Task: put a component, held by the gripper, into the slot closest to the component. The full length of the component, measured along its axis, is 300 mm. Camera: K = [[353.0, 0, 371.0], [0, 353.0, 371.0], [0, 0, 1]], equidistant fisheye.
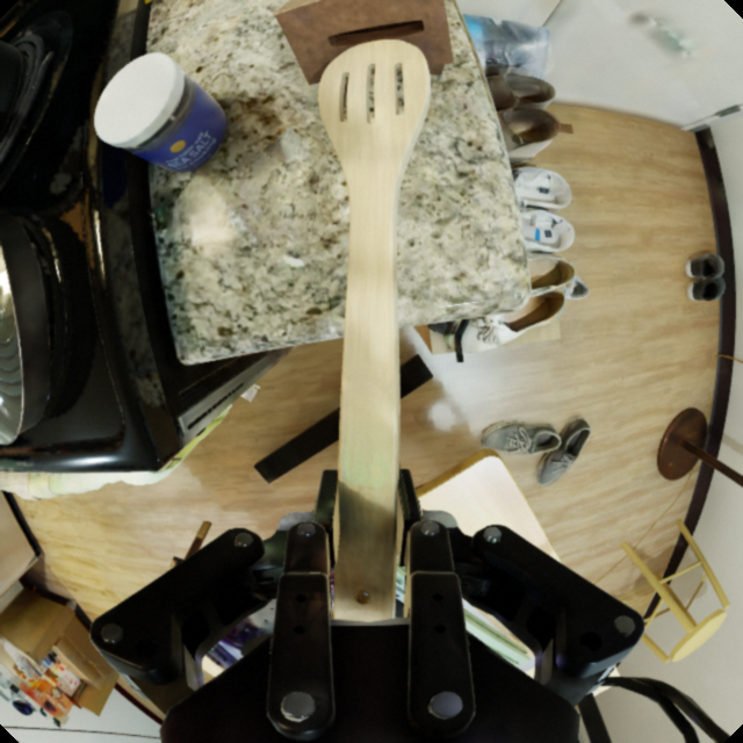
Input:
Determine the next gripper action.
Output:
Tilt the component's back end 7 degrees to the left and 11 degrees toward the viewer, pivoting on its leading end. Move the component 1.1 mm to the left and 4.8 mm toward the viewer. Then push it straight in.
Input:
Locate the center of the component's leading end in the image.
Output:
(375, 43)
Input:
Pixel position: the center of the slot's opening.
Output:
(375, 34)
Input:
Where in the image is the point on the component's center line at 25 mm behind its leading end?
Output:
(374, 67)
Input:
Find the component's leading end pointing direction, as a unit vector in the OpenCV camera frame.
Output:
[0.02, -1.00, 0.04]
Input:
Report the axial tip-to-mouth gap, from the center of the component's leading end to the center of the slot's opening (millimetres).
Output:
5.4
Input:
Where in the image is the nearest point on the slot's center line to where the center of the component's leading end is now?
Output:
(375, 36)
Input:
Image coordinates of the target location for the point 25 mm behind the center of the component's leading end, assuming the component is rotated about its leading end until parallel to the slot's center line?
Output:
(371, 59)
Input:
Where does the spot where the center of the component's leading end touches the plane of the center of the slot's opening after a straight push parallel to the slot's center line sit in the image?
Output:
(376, 40)
